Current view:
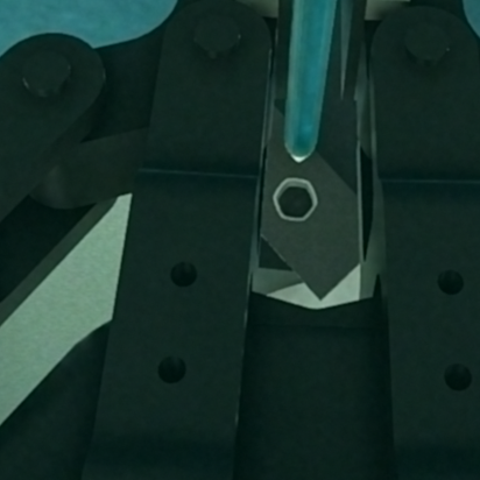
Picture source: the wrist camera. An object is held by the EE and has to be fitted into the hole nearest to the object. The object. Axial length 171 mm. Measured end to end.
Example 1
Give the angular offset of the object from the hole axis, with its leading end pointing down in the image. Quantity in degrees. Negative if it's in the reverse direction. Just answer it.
11.5
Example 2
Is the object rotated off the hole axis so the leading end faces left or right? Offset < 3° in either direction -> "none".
none
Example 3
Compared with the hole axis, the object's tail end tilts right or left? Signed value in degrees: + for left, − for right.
-1.4
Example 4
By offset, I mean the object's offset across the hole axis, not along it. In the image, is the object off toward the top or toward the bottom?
Top
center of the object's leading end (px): (298,161)
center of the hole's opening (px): (295,199)
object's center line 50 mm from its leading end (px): (304,94)
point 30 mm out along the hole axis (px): (294,194)
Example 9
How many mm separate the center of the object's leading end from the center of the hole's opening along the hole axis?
Can't tell exactly from nearly end-on: roughly 0 to 8 mm. A look from the side would settle it.
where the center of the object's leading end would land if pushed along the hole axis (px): (298,161)
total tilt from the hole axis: 11.6°
